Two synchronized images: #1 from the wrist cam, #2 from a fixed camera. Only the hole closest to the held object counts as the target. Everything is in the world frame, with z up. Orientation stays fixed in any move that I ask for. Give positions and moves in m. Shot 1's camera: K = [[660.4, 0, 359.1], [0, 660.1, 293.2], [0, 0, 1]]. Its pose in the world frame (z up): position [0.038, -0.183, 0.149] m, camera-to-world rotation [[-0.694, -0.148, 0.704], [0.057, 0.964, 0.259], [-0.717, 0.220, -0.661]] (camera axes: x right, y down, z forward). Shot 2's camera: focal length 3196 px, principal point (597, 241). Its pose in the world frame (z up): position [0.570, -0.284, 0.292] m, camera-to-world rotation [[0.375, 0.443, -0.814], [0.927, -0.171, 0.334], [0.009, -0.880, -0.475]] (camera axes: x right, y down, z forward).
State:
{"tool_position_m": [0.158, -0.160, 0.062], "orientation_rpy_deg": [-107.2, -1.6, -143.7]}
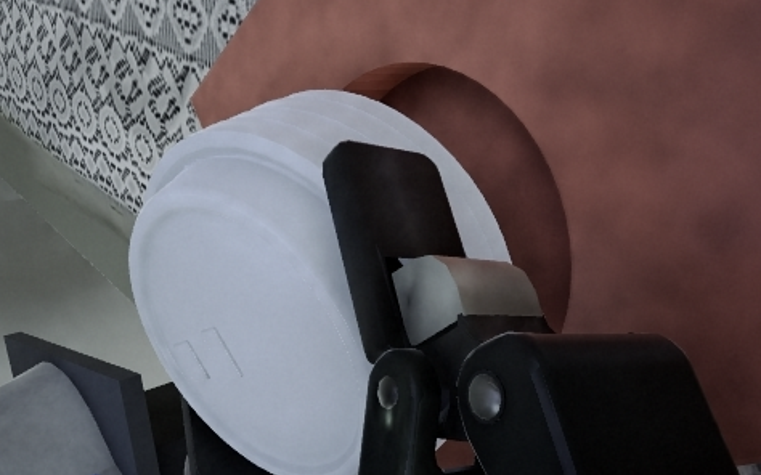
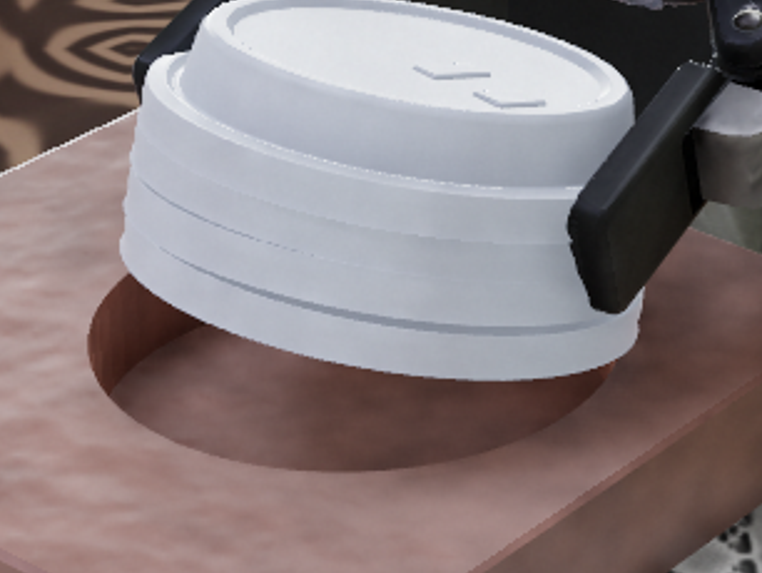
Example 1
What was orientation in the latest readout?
[-107.2, -1.6, -143.7]

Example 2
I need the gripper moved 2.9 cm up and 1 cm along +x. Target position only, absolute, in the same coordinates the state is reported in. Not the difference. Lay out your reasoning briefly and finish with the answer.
Now at [0.158, -0.160, 0.062]
Move by [0.010, 0.000, 0.029]
x: 0.158 + 0.010 = 0.168
y: -0.160 + 0.000 = -0.160
z: 0.062 + 0.029 = 0.091
So: [0.168, -0.160, 0.091]
